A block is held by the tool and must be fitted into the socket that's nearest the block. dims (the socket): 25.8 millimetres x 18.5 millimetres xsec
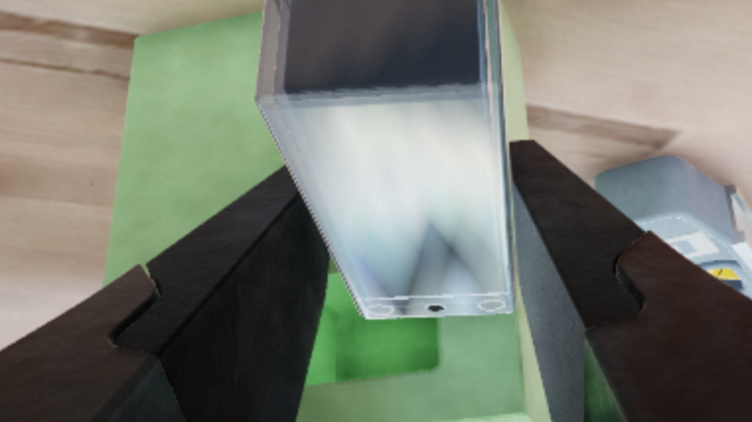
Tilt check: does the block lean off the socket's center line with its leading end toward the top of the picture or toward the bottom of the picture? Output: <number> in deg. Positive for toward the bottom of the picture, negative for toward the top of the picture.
2

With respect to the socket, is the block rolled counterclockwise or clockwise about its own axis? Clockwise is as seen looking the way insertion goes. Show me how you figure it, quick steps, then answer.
Across its leading end, its midline runs from (362, 271) to (514, 264)
Matched to the socket, that would run from (362, 273) to (514, 262)
So it's rolled about 2° clockwise
Answer: Clockwise

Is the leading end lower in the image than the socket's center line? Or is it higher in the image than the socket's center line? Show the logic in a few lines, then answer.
Leading end at (438, 268), socket at (361, 322)
Gap along the axis ≈ 2.6 mm
Pushed straight in, it lands at (442, 273)
Its miss has a component of 42.2 px toward the top of the picture
Scale that way ≈ 5.86 px/mm
Offset = 42.2 / 5.86 = 7.2 mm
Answer: Higher

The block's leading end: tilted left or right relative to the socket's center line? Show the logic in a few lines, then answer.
Leading end at (438, 268)
50 mm back along its center line: (396, 100)
If it were straight, that would be at (320, 119)
The difference has a component of 73.9 px right
At about 8.35 px/mm, that's 73.9 / 8.35 = 8.9 mm
Its back end leans asin(8.9 / 50) = 10° that way, so its leading end points left
Answer: Left
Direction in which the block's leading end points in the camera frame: [0.08, 0.48, 0.88]
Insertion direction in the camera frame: [0.26, 0.43, 0.87]
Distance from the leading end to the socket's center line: 15.4 mm
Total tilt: 10 degrees
